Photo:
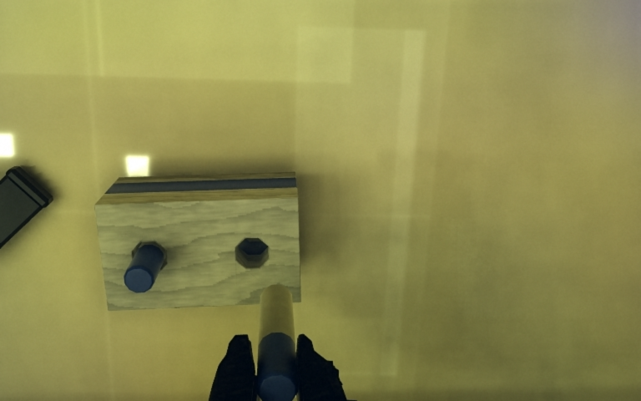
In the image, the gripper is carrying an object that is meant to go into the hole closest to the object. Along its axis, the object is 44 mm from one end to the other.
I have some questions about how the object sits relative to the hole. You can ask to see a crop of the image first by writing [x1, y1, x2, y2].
[200, 210, 390, 400]
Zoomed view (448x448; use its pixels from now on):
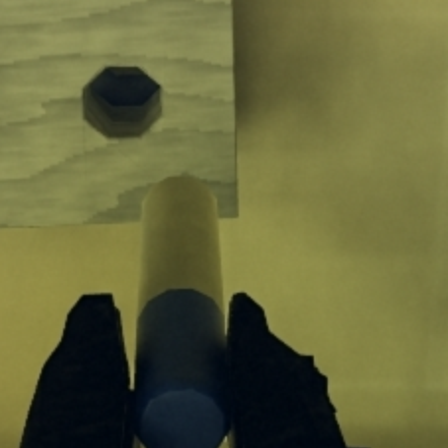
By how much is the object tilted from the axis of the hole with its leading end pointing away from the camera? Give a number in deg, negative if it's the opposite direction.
1
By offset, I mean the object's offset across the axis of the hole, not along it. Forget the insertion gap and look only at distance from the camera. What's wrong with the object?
Too far from the camera.
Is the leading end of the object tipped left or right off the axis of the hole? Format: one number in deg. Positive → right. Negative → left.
0
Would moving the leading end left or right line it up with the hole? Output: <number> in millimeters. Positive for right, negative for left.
-7.7
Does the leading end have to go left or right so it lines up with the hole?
left
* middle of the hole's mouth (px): (123, 102)
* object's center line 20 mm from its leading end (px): (180, 293)
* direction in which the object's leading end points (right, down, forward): [-0.07, -0.29, 0.95]
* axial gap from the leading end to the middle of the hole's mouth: 27.8 mm
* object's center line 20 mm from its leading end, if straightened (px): (179, 295)
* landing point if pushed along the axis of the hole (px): (179, 116)
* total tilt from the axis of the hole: 1°
